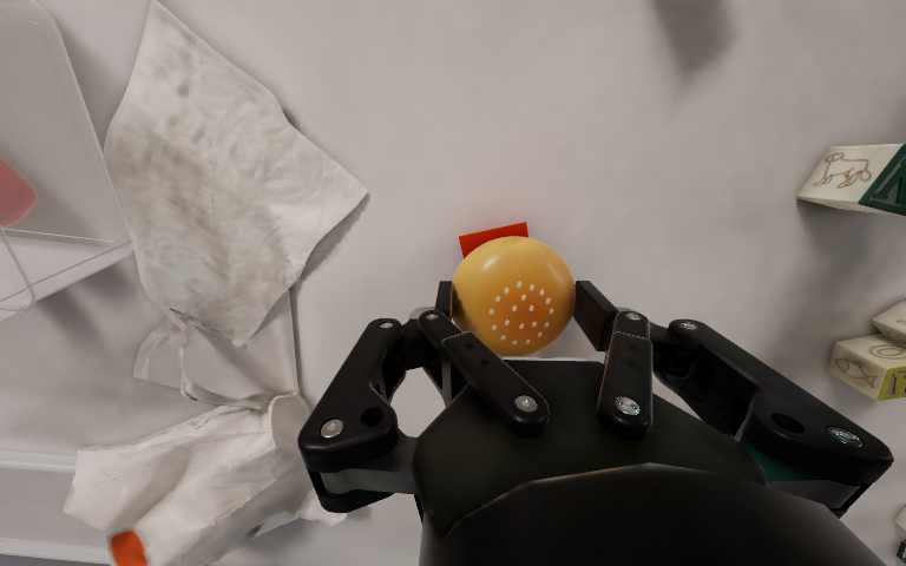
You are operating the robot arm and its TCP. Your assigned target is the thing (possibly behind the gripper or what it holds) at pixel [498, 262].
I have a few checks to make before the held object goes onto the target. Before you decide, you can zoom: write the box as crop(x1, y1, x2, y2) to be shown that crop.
crop(400, 180, 600, 380)
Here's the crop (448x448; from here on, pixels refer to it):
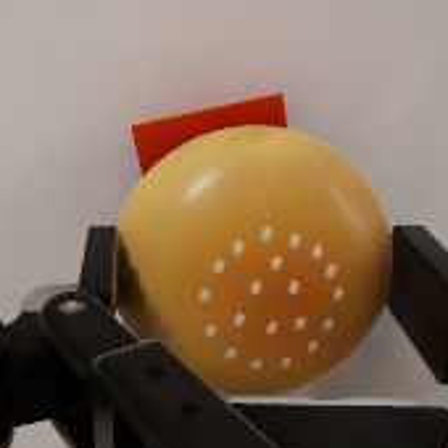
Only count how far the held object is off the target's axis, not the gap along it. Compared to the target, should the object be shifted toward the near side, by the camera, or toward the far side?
Toward the near side, 21.6 mm.
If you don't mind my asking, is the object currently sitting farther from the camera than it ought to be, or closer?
farther
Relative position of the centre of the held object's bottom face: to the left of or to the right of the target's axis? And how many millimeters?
right, 0.9 mm
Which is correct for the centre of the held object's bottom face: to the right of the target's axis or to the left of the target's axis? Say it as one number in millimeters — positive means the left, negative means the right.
-0.9
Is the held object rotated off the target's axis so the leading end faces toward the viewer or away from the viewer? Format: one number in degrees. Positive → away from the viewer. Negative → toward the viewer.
+7
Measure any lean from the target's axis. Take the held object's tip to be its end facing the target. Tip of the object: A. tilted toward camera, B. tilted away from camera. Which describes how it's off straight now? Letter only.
B
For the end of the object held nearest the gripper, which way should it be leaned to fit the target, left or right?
left
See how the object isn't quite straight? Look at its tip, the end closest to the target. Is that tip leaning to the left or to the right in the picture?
Left
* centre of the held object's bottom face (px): (248, 266)
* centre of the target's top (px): (219, 184)
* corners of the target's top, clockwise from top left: (129, 124), (284, 91), (303, 239), (161, 266)
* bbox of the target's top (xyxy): [129, 91, 303, 266]
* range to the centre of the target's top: 17.0 cm
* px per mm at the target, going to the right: 3.8
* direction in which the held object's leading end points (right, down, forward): [0.02, -0.26, 0.97]
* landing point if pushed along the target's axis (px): (244, 253)
